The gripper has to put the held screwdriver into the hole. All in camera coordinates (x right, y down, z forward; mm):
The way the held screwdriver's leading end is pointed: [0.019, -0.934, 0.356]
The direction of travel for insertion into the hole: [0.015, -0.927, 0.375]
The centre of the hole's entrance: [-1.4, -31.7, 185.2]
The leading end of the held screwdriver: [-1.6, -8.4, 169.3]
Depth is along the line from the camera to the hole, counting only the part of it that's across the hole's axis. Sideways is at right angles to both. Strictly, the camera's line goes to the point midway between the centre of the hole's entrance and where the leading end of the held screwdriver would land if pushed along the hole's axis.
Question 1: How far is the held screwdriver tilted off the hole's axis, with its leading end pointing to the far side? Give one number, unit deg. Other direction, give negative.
-1
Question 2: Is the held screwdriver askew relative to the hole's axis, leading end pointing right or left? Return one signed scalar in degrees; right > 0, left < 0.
0
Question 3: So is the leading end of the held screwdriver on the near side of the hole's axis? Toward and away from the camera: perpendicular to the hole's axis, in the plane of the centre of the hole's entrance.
yes
